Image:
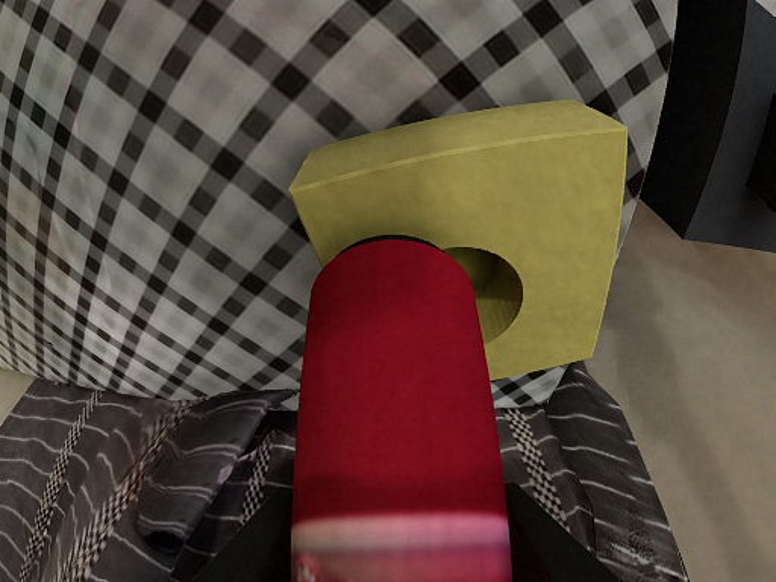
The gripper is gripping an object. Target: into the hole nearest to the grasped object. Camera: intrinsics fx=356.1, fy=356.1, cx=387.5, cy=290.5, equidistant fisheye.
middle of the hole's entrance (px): (453, 307)
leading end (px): (391, 291)
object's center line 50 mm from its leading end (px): (396, 437)
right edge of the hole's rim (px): (523, 298)
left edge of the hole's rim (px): (381, 317)
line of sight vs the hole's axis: 44.4°
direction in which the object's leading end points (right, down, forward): [-0.02, -0.67, 0.75]
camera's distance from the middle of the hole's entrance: 12.5 cm
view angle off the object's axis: 41.9°
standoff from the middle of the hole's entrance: 2.6 mm
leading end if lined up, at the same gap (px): (454, 313)
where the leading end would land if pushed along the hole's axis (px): (391, 286)
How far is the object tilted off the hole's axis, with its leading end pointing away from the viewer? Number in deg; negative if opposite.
-1.4
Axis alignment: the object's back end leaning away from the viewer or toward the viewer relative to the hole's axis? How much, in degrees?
away, 1.4°
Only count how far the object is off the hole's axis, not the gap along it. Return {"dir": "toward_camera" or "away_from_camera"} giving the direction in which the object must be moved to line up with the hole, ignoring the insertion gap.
{"dir": "away_from_camera"}
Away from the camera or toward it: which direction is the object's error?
Toward the camera.
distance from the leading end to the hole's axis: 23.8 mm
